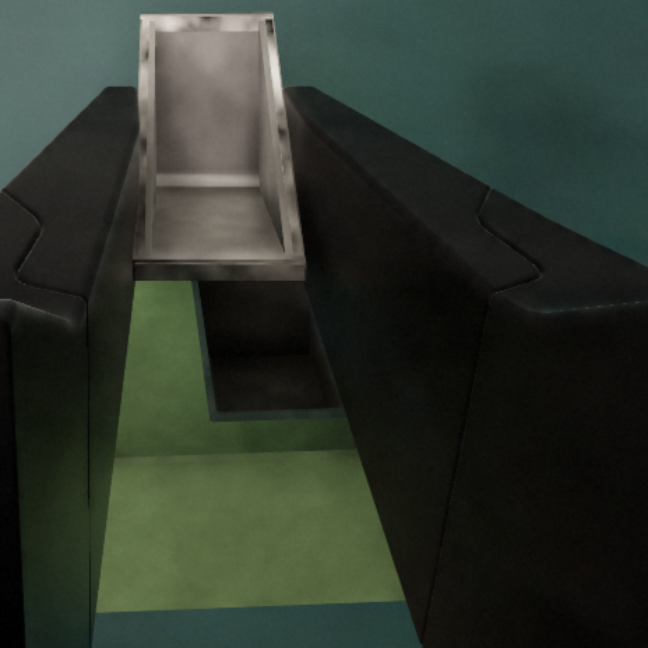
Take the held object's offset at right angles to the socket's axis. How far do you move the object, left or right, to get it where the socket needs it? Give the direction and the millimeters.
8 mm right
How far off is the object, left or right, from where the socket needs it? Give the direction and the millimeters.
8 mm left
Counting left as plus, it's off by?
8 mm
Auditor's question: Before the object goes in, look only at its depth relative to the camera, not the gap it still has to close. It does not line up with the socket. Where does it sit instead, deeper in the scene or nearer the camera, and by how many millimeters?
Nearer the camera, 16 mm
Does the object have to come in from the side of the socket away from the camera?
No
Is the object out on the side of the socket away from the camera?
No
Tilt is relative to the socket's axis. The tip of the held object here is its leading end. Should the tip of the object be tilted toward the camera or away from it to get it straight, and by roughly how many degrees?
Away from the camera, 12°
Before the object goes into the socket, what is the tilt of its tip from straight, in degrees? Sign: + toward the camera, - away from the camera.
+12°
